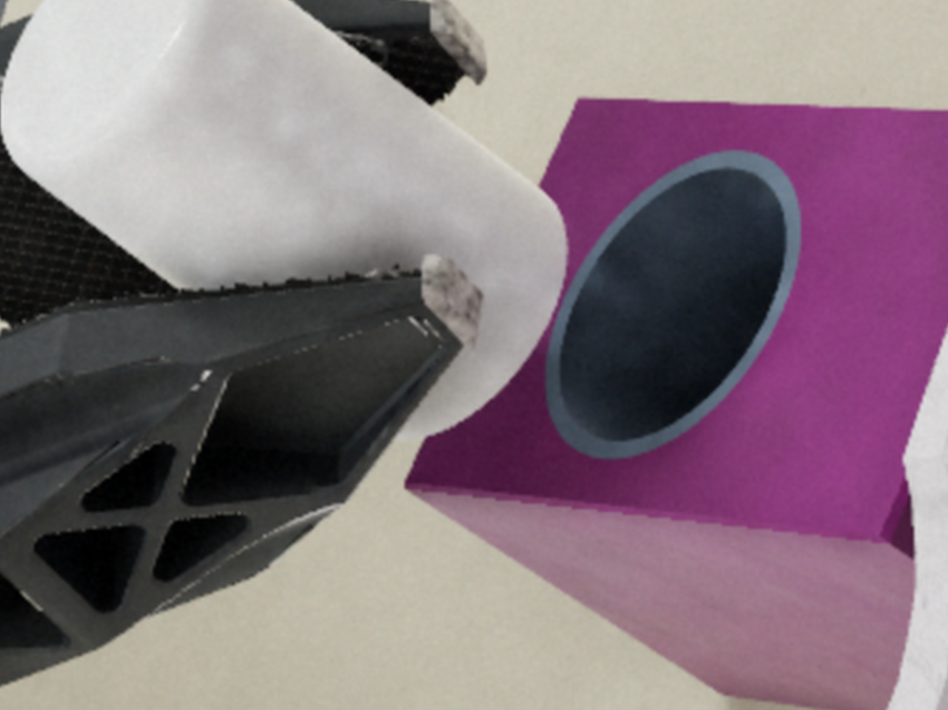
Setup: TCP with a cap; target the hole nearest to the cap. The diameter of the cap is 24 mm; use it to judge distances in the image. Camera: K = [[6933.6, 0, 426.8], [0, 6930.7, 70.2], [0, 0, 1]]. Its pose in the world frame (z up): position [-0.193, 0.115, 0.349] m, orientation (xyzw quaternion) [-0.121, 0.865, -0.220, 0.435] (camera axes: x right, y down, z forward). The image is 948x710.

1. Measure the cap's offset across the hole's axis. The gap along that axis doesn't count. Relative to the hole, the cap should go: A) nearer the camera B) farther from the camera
A

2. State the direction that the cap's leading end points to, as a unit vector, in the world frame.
[0.04, 0.04, -1.00]

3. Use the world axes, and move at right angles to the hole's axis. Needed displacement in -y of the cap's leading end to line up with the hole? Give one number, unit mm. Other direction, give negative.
10

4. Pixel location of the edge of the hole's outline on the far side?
(599, 256)

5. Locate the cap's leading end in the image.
(456, 312)

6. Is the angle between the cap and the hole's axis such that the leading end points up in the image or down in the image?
Down

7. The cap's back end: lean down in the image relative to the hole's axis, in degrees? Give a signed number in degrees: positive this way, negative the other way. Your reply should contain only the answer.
-3

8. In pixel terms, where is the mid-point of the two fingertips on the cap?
(453, 153)

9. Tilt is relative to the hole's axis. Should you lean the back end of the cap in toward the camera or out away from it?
away

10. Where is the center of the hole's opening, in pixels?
(671, 303)

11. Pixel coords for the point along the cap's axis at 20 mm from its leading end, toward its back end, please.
(290, 187)

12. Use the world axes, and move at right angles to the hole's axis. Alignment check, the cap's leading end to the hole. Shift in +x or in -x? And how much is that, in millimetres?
4 mm -x

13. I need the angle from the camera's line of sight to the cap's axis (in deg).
56

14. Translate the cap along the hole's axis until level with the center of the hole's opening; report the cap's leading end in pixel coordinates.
(596, 406)

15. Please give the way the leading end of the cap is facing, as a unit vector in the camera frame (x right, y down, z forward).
[0.66, 0.52, 0.55]

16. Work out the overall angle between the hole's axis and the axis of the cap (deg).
3
